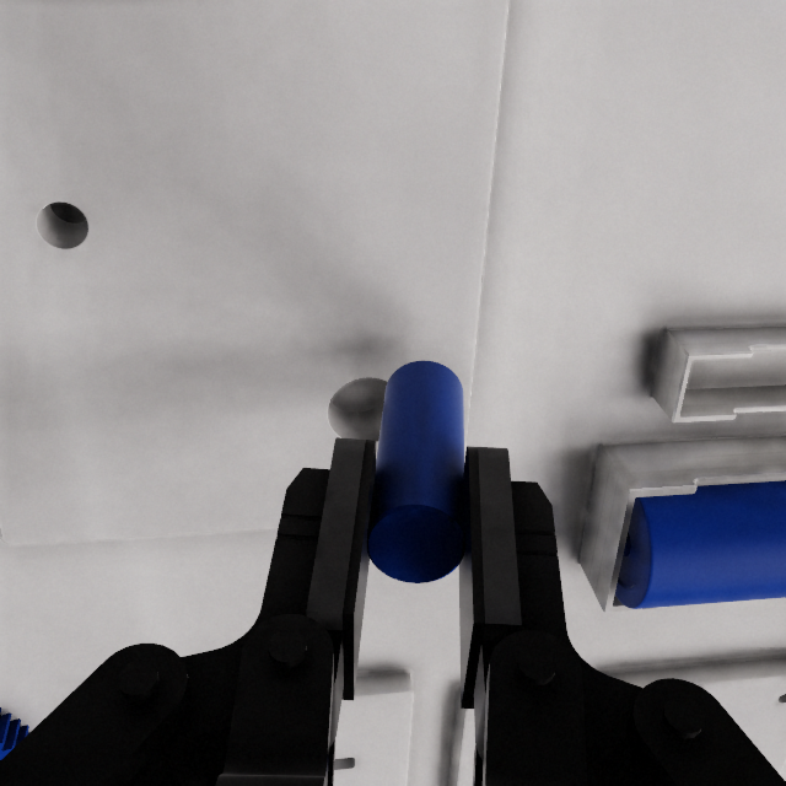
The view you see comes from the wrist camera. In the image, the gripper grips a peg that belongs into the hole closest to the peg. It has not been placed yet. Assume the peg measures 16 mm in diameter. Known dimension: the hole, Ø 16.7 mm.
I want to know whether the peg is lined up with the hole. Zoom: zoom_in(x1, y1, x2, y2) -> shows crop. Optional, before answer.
zoom_in(220, 270, 620, 670)
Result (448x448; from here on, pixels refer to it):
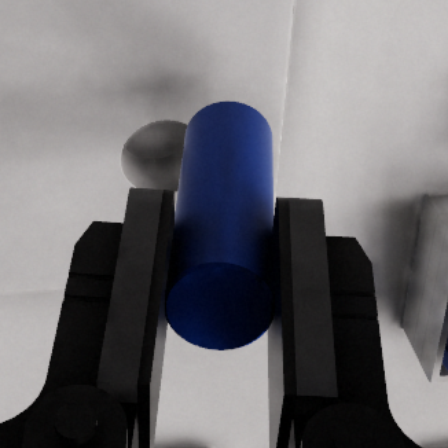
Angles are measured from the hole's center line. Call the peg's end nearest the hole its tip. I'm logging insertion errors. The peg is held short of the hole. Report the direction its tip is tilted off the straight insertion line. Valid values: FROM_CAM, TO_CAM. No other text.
FROM_CAM
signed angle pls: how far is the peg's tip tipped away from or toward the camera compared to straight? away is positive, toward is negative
+4°
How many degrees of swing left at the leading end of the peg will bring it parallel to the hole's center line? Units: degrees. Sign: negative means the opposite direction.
12
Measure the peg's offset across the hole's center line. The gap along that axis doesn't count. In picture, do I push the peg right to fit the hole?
No
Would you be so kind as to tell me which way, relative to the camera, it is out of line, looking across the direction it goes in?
Toward the camera
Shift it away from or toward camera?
Away
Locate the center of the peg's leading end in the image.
(228, 138)
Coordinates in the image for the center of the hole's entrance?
(163, 158)
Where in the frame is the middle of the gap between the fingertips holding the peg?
(221, 267)
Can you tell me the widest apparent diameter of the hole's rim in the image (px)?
85 px
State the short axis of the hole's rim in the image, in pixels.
72 px
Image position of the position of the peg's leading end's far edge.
(238, 174)
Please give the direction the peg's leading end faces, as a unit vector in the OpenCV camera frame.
[0.06, -0.50, 0.87]
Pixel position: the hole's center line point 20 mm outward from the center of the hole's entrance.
(178, 215)
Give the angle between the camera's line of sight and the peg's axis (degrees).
30°
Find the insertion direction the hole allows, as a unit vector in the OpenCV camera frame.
[-0.15, -0.50, 0.85]
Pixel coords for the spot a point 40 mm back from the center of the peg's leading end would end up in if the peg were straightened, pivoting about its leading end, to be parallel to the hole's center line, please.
(277, 271)
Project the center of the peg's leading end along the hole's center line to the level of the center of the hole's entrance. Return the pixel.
(217, 107)
